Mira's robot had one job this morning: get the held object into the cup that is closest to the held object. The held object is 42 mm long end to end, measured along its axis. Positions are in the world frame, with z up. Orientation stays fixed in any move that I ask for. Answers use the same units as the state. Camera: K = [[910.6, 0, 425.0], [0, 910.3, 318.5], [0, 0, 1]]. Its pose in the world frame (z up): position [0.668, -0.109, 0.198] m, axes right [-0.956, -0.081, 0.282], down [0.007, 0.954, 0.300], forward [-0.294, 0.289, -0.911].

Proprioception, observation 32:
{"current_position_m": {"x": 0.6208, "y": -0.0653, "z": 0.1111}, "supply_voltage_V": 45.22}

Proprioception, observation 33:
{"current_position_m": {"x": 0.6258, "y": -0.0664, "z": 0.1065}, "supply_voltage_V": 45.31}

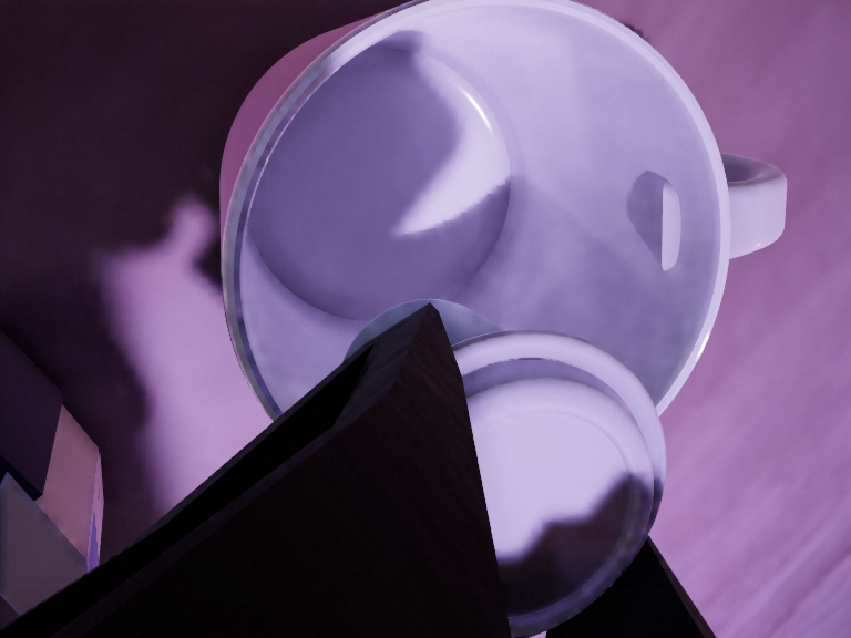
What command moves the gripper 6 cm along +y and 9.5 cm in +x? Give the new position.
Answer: {"x": 0.7208, "y": -0.0064, "z": 0.1065}

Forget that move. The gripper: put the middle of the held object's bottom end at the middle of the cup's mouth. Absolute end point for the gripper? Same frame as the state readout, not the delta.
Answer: {"x": 0.6146, "y": -0.0816, "z": 0.1053}
